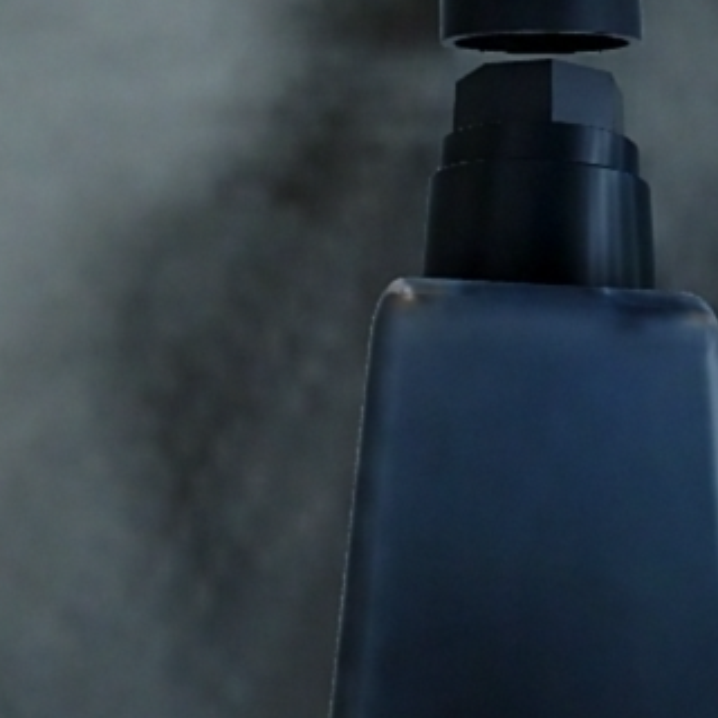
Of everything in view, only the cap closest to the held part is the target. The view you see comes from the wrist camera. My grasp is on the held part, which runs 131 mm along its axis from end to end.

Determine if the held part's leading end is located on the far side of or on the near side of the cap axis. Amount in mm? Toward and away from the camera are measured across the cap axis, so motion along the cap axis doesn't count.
Can't tell exactly from this view: probably between 6 mm to the near side and 7 mm to the far side. I'd look again from closer, or from another side.
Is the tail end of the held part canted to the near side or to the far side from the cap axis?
Near side
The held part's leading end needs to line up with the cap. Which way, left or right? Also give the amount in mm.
0 mm
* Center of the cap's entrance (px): (540, 44)
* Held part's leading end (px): (539, 88)
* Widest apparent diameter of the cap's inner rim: 176 px
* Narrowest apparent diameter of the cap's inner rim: 21 px
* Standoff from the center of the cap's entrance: 6 mm
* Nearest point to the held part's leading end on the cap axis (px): (541, 87)
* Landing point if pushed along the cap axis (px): (538, 45)
